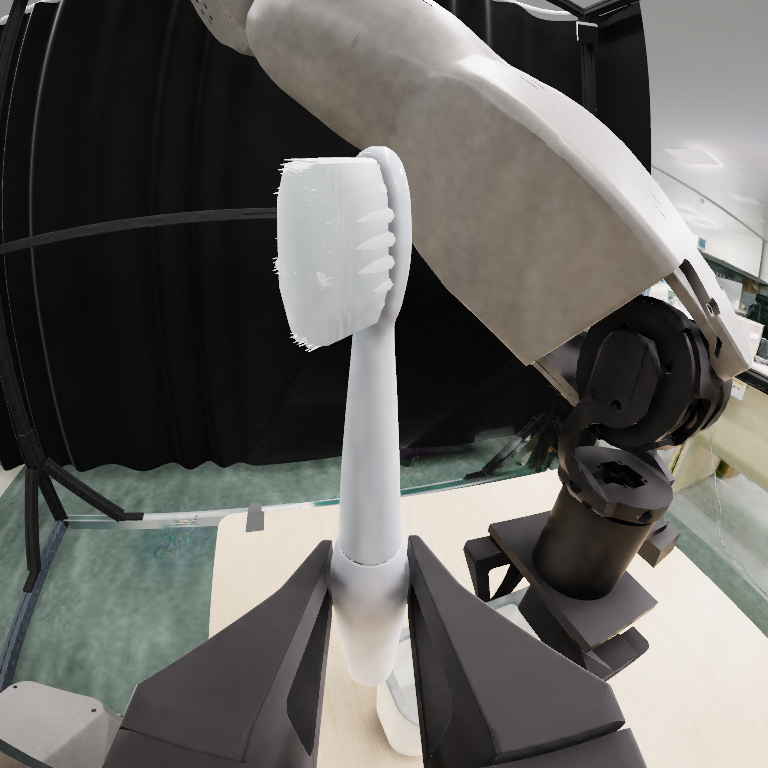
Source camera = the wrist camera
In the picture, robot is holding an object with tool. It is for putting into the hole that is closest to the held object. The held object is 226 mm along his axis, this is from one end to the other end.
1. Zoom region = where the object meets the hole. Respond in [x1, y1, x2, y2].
[280, 468, 580, 768]
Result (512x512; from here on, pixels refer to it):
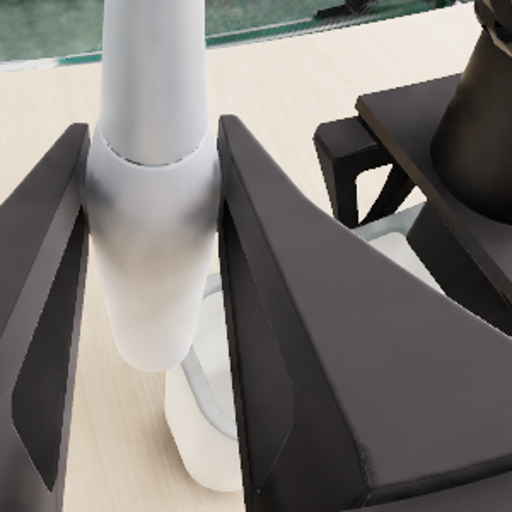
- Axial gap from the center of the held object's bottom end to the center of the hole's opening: 23 mm
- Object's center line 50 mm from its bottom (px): (153, 301)
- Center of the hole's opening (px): (239, 356)
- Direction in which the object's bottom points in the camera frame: [-0.03, 0.82, 0.57]
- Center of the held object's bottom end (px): (153, 339)

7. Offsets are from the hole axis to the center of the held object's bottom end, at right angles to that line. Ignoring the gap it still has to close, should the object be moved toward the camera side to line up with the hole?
No
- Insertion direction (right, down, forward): [-0.05, 0.92, 0.38]
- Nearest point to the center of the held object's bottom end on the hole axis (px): (248, 331)

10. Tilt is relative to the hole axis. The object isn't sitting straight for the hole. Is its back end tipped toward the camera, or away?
Toward

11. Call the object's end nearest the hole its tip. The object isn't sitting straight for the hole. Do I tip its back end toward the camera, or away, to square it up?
Away

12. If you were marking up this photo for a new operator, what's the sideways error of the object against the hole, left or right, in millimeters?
Left, 30 mm
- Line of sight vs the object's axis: 12 deg
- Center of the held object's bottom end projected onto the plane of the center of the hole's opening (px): (151, 364)
